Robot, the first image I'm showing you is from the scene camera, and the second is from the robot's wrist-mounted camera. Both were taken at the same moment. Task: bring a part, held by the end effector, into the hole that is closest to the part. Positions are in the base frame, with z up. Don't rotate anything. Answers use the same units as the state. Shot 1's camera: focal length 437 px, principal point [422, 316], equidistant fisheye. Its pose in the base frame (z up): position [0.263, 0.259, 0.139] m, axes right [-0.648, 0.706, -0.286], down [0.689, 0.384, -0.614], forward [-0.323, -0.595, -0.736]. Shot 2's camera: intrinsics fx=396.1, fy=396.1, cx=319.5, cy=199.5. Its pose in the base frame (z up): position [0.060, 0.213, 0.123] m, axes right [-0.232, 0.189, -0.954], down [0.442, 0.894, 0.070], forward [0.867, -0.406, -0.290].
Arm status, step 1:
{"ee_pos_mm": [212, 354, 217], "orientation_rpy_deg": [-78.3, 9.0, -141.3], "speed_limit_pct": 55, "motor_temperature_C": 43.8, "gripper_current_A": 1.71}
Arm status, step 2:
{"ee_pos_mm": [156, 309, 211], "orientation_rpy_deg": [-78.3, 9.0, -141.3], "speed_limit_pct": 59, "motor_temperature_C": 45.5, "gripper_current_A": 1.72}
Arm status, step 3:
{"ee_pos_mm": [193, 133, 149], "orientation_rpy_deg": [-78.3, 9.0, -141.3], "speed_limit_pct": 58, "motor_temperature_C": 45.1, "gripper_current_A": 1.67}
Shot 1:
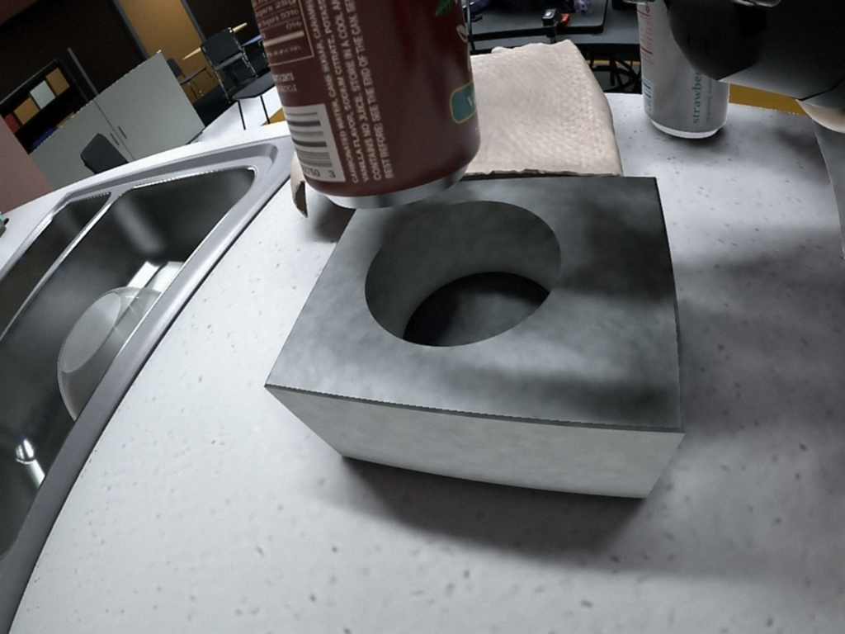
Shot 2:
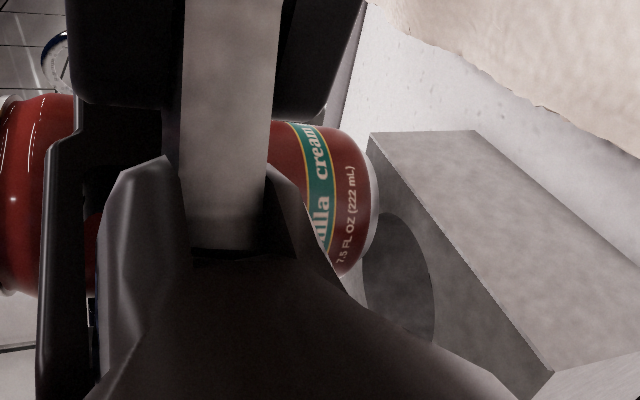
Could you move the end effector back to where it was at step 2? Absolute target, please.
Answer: [156, 309, 211]
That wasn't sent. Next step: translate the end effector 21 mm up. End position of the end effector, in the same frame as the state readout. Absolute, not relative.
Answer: [193, 133, 170]
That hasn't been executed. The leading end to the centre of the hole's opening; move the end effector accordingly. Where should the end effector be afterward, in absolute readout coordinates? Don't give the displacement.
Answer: [205, 165, 133]
